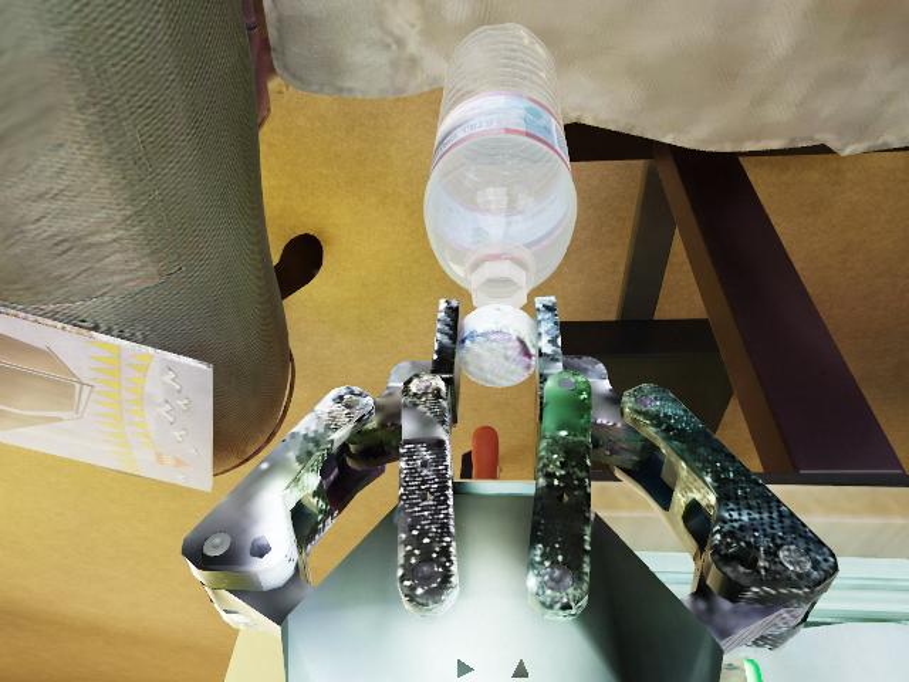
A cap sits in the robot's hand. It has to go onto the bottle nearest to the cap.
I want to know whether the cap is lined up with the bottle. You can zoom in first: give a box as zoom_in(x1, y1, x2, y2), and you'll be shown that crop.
zoom_in(410, 200, 600, 390)
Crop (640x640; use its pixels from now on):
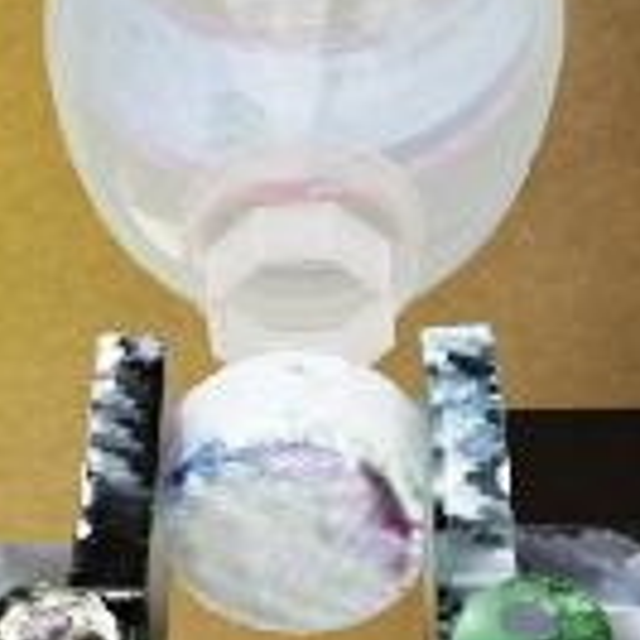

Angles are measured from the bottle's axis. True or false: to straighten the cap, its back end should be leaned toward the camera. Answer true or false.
false

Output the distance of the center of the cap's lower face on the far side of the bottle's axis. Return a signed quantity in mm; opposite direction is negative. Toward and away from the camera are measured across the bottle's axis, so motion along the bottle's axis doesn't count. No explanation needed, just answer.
-6.0

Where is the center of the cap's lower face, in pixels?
(297, 465)

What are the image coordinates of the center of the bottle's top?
(300, 321)

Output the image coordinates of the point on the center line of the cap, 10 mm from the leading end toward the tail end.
(296, 529)

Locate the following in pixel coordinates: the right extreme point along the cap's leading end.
(437, 467)

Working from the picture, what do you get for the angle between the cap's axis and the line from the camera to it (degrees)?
37

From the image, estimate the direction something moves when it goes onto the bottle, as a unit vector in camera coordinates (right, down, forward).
[0.05, -0.73, 0.68]

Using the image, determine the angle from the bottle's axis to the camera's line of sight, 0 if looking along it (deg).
42

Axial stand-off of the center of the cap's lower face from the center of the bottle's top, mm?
27.4 mm

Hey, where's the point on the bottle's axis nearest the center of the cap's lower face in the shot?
(299, 507)

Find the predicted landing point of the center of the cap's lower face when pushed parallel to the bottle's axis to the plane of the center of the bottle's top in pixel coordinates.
(298, 279)
